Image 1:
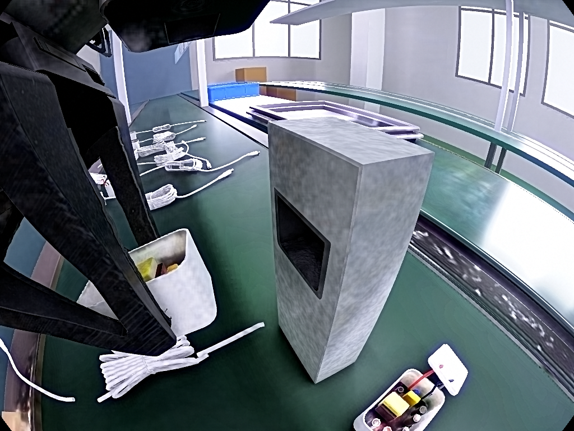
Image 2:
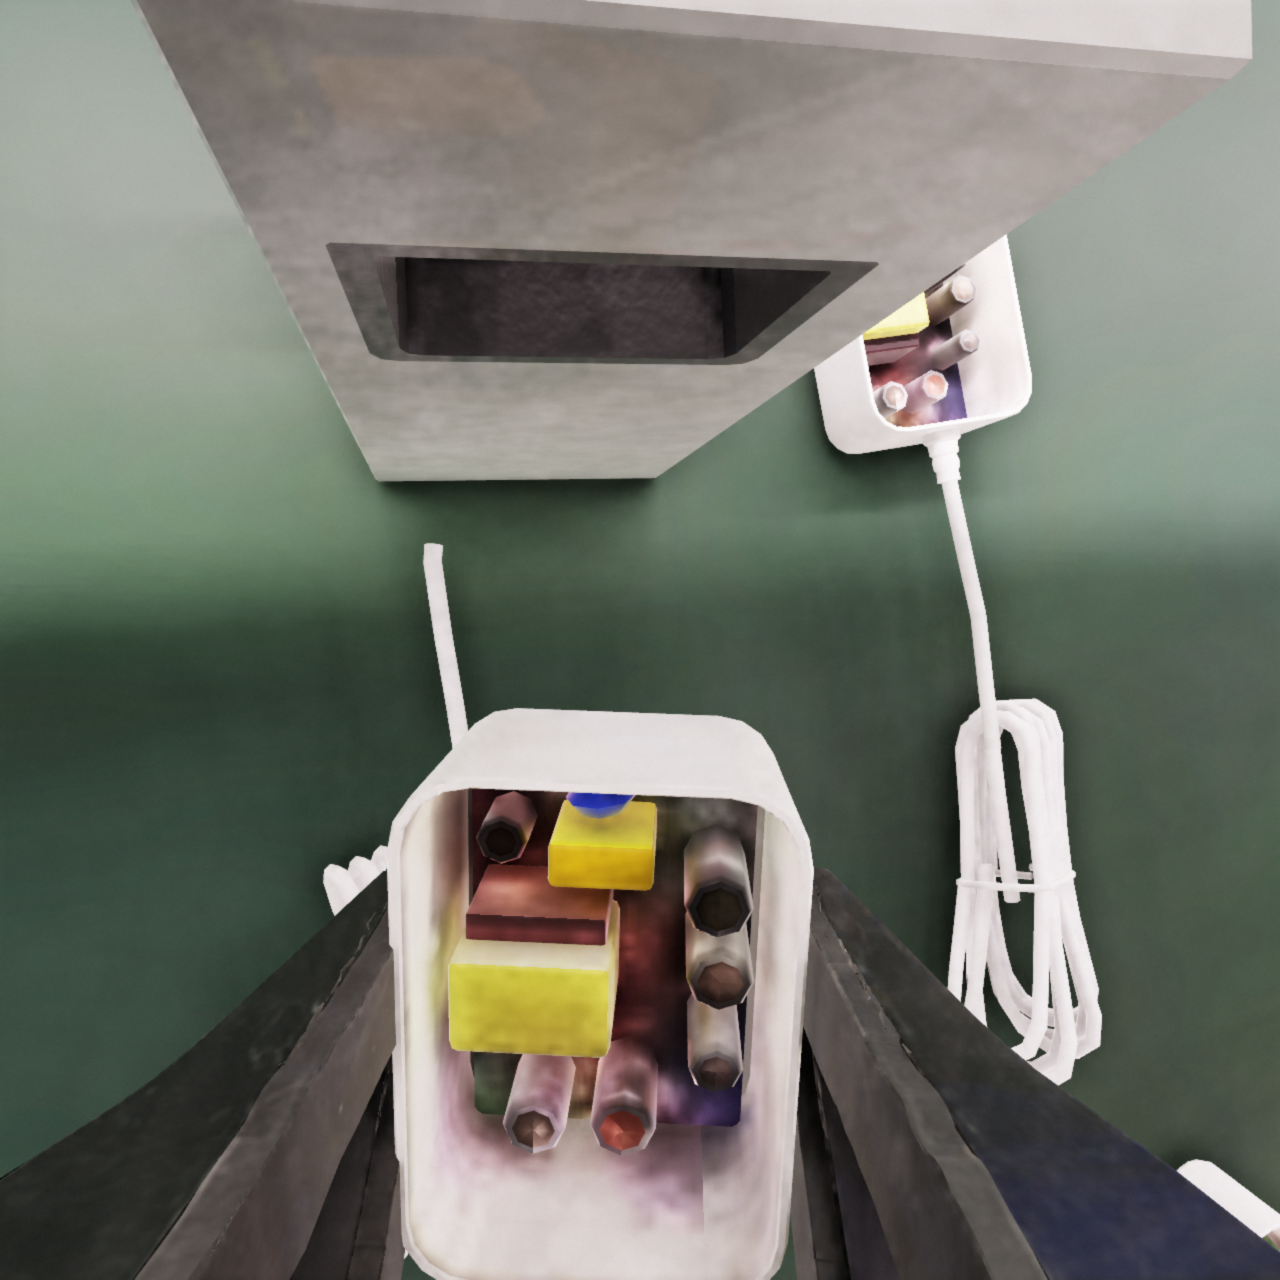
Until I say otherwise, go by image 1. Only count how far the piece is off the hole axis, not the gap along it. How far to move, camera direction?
1 mm away from the camera.
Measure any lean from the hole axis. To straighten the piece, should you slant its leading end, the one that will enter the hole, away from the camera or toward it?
away
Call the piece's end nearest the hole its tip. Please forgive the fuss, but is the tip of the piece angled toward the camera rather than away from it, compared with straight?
Yes
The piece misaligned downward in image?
No
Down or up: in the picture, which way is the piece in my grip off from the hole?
up
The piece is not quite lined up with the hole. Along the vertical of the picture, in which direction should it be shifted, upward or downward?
Downward
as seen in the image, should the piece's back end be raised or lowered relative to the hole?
it should be raised.
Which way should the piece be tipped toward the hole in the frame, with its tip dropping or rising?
dropping
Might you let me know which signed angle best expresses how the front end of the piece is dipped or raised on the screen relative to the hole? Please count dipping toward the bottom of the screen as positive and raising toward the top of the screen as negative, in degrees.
-6°
